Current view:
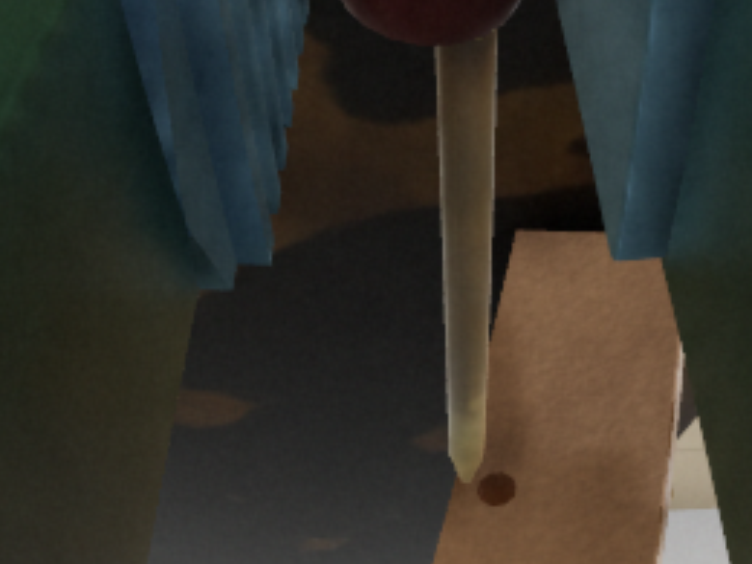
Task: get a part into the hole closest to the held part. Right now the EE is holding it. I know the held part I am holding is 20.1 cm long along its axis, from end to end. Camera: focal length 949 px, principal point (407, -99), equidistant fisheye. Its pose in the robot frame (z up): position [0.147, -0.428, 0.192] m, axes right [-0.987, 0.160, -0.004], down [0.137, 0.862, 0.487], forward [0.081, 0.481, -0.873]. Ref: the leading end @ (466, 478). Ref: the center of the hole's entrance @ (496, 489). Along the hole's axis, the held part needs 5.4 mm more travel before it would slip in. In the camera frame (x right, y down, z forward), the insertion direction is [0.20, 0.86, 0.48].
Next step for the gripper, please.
Swing the part's back end 7 degrees to the left and 5 degrees away from the viewer, pivoting on its leading end. Shift the part 4.7 mm to the right and 1.5 mm toward the viewer. Then guide it straight in.
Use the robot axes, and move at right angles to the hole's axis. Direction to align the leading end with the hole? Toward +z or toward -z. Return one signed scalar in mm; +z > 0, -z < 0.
0.4
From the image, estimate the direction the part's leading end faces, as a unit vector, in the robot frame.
[0.11, 0.99, -0.06]
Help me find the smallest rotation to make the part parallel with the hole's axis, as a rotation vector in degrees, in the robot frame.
[4, 0, 8]
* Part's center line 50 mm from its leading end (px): (464, 347)
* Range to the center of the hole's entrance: 18.8 cm
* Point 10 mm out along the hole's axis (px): (489, 467)
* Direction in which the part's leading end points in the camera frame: [0.05, 0.84, 0.54]
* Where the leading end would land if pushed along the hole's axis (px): (470, 490)
